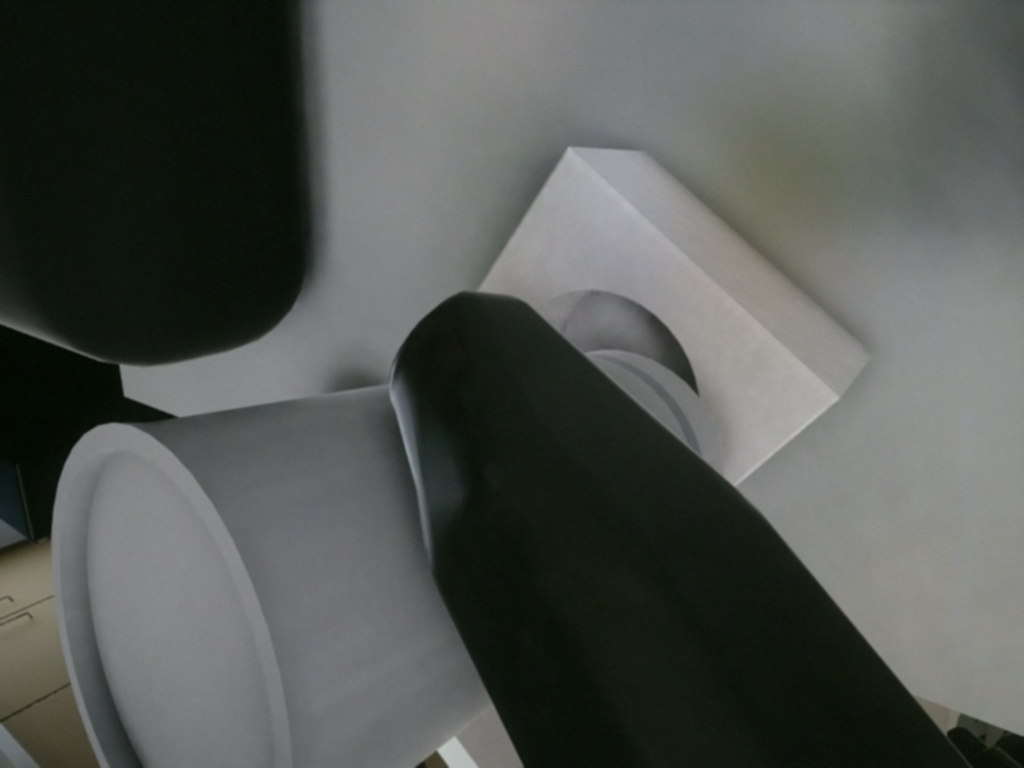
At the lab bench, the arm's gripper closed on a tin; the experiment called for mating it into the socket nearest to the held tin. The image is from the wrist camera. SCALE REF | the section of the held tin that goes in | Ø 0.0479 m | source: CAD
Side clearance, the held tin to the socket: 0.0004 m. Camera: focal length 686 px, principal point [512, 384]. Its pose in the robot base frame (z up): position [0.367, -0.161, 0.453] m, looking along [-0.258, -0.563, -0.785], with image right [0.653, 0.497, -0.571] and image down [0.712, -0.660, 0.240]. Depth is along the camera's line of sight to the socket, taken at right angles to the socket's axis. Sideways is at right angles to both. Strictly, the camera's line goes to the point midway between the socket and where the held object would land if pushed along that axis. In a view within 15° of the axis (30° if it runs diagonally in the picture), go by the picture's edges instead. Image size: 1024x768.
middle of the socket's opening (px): [594, 398]
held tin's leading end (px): [620, 459]
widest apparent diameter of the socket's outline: 218 px
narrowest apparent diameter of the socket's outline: 184 px
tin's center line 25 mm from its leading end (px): [556, 486]
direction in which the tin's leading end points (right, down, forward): [0.61, -0.12, 0.79]
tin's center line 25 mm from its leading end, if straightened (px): [560, 502]
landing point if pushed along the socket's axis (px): [629, 452]

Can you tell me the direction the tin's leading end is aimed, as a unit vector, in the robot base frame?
[0.11, -0.06, -0.99]

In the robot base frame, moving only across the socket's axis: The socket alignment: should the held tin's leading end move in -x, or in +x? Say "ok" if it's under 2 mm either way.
-x

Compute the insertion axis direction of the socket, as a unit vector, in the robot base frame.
[0.00, 0.00, -1.00]

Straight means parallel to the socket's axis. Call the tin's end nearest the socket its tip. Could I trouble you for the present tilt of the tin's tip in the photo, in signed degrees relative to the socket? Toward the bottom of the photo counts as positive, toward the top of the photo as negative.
+7°

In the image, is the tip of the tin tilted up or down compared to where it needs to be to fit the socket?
down

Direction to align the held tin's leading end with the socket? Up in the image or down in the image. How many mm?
up, 14.4 mm

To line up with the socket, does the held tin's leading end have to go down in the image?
no
